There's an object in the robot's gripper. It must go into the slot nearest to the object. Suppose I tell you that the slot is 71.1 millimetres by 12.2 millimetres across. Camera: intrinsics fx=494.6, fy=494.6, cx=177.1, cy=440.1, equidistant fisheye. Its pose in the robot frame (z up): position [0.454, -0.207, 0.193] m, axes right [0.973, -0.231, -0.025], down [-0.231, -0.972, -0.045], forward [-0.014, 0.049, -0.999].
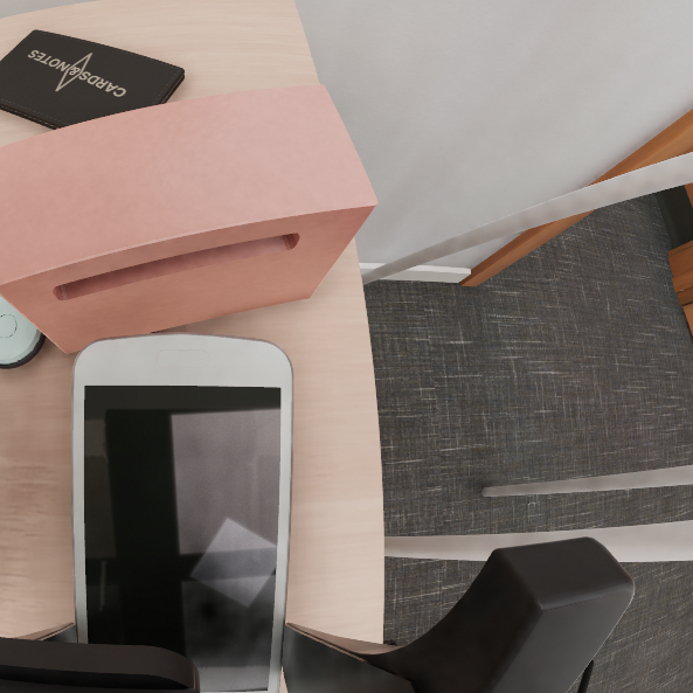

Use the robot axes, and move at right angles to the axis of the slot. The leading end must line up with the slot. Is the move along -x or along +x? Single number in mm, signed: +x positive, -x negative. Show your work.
Move right ≈ 3.3 mm, along [1.00, 0.00, 0.06]
Move farther from the camera ≈ -17.0 mm, along [0.06, 0.00, -1.00]
x: 3.3 × 1.0 + -17.0 × 0.06 = 2.3 mm
Answer: 2.3
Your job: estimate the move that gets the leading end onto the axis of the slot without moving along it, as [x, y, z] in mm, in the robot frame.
[2.2, 0.0, 17.1]
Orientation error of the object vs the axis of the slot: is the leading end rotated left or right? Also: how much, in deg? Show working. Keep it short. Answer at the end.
Leading end at (183, 332)
50 mm back along its center line: (181, 497)
If it were straight, that would be at (222, 493)
The difference has a component of 41.1 px left
At about 3.33 px/mm, that's 41.1 / 3.33 = 12.3 mm
Its back end leans asin(12.3 / 50) = 14° that way, so its leading end points right
Answer: 14 deg right
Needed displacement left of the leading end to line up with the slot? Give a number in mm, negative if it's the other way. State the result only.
-3.3
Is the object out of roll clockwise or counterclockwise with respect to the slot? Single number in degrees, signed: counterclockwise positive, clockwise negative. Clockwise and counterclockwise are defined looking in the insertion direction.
0
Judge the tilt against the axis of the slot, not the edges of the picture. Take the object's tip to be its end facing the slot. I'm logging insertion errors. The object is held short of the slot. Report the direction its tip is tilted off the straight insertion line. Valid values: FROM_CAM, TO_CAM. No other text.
TO_CAM
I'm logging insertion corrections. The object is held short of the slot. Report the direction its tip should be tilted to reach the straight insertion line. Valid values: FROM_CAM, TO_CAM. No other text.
FROM_CAM
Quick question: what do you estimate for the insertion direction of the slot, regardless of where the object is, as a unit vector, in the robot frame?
[0.00, 1.00, 0.00]
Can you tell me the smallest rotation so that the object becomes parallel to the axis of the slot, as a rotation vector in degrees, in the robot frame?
[-4, 0, 14]
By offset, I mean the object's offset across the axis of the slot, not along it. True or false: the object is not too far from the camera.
False
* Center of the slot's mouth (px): (177, 264)
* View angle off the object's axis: 79 deg
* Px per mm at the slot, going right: 3.6
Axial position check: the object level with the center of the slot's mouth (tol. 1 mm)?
No
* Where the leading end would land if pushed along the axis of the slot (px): (172, 286)
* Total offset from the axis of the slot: 17.3 mm
